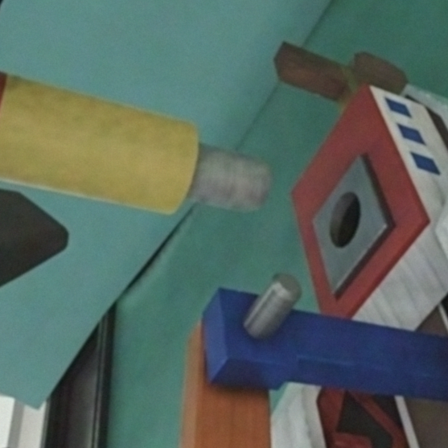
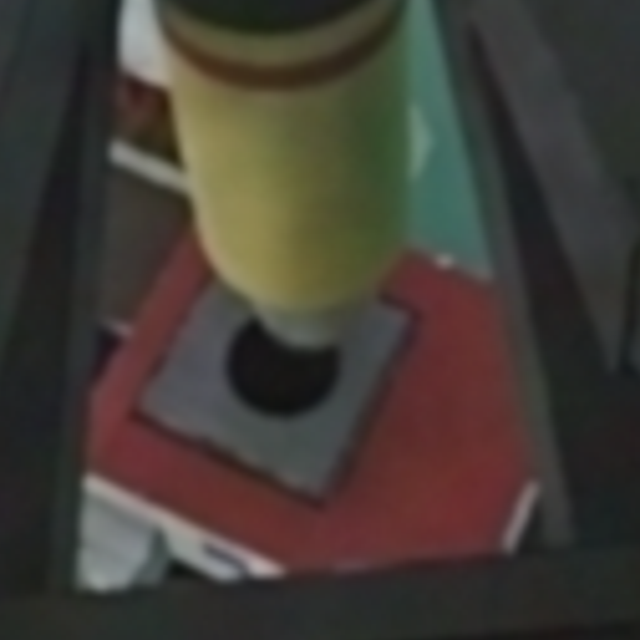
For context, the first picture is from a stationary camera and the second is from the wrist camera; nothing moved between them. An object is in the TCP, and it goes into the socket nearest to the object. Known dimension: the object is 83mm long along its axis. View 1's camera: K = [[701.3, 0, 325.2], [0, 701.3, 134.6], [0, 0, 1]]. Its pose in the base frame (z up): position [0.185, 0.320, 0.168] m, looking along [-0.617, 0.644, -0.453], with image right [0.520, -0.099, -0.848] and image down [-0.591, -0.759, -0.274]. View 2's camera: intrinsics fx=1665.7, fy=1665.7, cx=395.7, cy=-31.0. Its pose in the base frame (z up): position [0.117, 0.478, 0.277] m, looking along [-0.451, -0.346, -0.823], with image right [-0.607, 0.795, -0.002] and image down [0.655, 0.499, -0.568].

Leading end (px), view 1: (261, 186)
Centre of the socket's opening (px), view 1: (344, 219)
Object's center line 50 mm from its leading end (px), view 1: (52, 137)
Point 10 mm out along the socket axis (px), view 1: (311, 210)
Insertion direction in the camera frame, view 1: [0.85, 0.27, 0.45]
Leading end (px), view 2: (316, 300)
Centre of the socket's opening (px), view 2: (283, 362)
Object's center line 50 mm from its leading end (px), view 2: (289, 59)
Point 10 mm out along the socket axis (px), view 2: (278, 331)
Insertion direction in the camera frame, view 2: [0.00, 0.57, 0.82]
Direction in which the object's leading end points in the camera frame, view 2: [0.01, 0.59, 0.81]
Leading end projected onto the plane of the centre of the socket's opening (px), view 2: (324, 373)
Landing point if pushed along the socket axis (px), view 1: (338, 207)
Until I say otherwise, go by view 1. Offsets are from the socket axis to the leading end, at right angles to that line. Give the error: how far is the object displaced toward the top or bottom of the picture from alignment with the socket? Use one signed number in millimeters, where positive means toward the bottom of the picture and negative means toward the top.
-3 mm
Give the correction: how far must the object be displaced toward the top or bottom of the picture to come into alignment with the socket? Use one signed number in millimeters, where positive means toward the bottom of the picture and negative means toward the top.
+3 mm
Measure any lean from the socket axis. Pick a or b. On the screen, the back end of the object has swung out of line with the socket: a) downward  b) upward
a
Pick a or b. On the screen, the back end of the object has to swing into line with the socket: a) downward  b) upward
b
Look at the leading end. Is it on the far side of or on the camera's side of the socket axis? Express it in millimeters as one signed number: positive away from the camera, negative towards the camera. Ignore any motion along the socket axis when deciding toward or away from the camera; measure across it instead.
5
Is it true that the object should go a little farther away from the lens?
No
